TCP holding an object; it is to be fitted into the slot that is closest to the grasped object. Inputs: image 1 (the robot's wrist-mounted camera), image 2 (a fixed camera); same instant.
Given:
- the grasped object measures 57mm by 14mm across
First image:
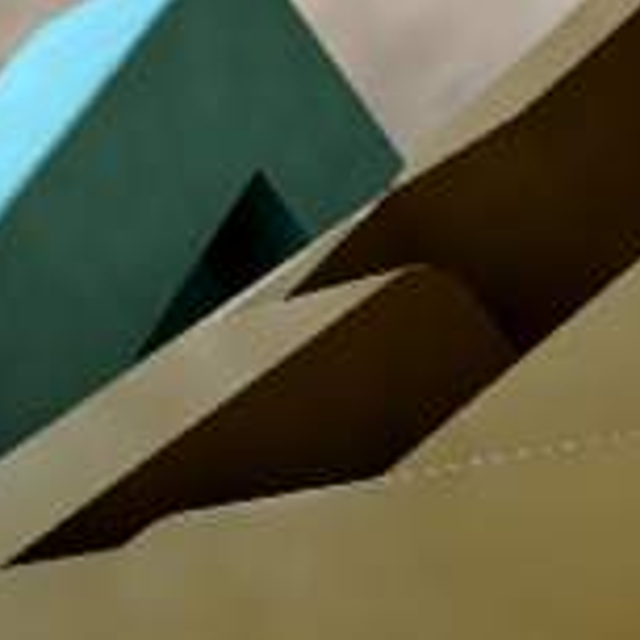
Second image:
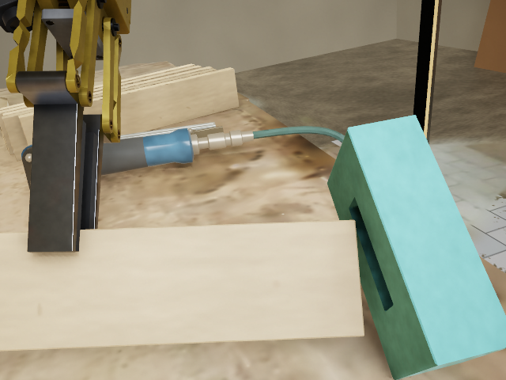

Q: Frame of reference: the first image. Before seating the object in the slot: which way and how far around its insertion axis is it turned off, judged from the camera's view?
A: clockwise 13°
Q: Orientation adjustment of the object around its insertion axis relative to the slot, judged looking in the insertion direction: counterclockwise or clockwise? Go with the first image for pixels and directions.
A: counterclockwise
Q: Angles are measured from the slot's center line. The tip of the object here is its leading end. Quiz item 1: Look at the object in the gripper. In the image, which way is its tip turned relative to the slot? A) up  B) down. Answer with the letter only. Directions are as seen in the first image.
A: A
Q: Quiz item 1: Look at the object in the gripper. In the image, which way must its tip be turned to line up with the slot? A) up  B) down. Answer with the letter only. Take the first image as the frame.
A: B
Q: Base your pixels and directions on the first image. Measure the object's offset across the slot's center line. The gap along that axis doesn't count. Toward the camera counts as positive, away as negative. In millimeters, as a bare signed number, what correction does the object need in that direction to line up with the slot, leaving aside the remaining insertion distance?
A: 10.6
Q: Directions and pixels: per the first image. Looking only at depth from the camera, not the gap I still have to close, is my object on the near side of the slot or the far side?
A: It's on the far side.
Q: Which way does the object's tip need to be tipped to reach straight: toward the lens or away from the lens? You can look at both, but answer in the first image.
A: Toward the lens, by 10°.
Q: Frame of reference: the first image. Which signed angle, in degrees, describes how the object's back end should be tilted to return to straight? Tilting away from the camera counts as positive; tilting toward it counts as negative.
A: +10°
